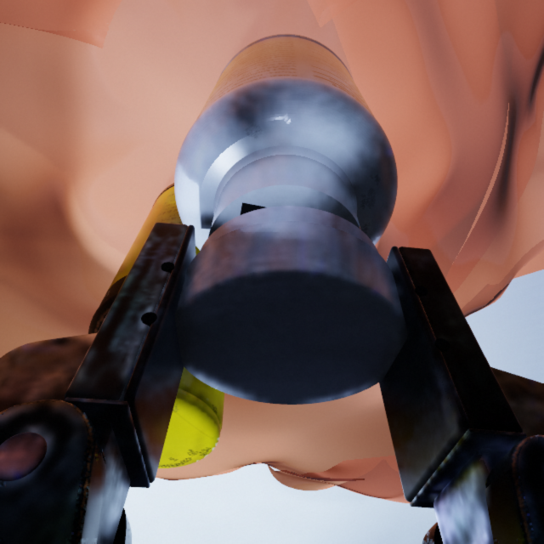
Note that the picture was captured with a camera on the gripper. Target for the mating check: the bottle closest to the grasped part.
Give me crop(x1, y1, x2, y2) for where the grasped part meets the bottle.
crop(180, 130, 480, 430)
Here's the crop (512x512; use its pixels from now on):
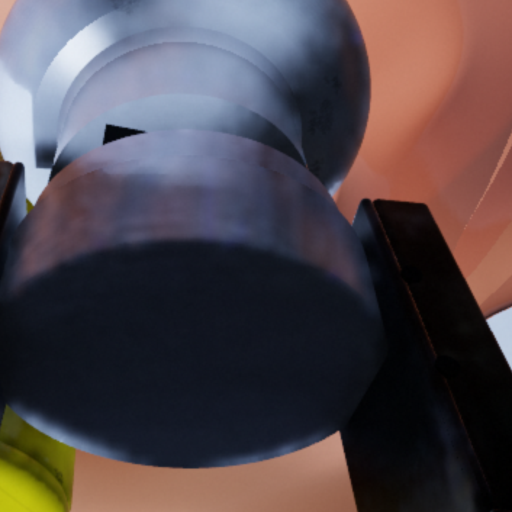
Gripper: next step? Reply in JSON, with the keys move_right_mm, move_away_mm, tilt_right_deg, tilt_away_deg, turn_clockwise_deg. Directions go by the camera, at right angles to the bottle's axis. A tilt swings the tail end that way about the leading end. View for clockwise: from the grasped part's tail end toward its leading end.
{"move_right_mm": -0.6, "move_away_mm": -2.2, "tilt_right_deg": 1, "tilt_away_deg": -7, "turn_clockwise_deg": 0}
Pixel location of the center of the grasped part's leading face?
x=184, y=258
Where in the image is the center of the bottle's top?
x=178, y=215
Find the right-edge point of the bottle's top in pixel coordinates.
x=313, y=214
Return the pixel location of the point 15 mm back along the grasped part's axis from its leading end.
x=182, y=367
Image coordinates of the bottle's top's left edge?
x=45, y=216
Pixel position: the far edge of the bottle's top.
x=179, y=311
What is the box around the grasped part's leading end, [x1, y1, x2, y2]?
[28, 129, 344, 349]
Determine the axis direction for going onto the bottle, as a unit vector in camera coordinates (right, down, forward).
[0.03, -0.63, 0.78]
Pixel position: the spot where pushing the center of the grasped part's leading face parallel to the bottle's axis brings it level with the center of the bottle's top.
x=183, y=230
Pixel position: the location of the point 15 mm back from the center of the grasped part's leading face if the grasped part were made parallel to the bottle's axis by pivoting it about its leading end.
x=185, y=356
